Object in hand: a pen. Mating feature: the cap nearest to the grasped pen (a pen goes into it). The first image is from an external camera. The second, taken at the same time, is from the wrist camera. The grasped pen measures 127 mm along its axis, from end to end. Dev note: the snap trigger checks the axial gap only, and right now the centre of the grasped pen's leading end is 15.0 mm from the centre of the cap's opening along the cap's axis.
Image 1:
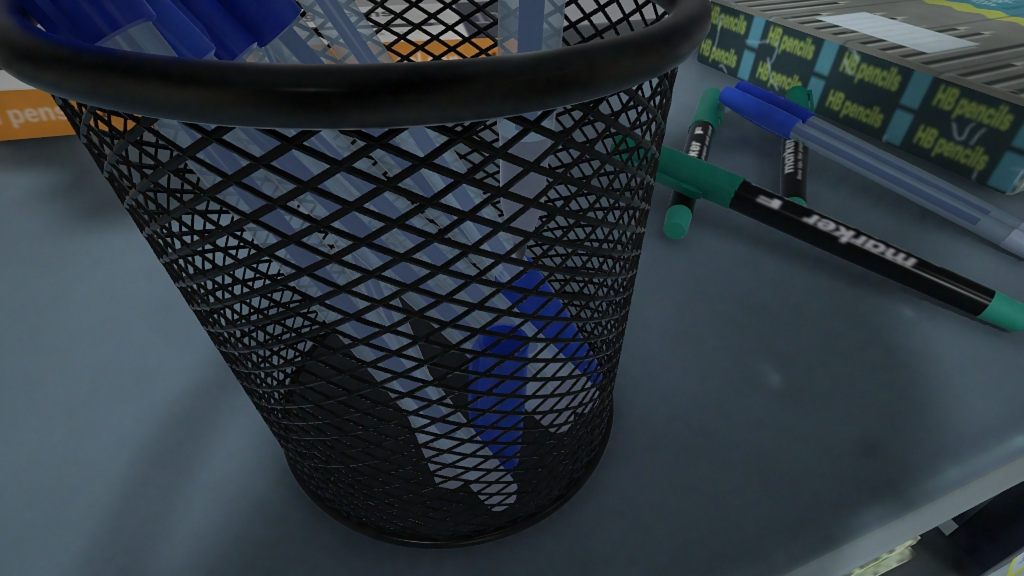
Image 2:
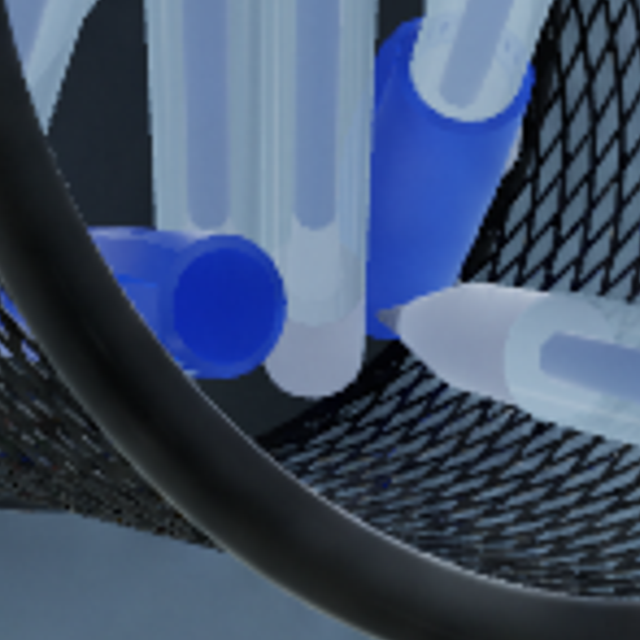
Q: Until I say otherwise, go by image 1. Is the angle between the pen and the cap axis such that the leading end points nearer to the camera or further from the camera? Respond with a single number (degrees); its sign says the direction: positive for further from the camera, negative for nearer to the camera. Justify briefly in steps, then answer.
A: If it were straight, the pen would be seen about 53° from end-on
It's seen about 47° from end-on
Its tail end leans 53 - 47 = 6° nearer to the camera, so its leading end points further from the camera
Final answer: 6
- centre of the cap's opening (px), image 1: [503, 339]
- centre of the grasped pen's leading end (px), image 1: [519, 265]
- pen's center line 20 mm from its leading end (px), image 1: [524, 159]
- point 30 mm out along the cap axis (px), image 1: [507, 191]
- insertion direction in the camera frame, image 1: [-0.03, 0.77, 0.63]
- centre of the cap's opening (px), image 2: [224, 306]
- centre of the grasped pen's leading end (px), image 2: [380, 314]
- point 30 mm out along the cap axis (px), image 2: [457, 320]
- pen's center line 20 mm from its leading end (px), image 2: [523, 348]
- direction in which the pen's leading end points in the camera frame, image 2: [-0.48, -0.10, 0.87]
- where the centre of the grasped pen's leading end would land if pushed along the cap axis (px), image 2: [268, 307]
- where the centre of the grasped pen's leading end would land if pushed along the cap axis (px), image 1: [515, 331]
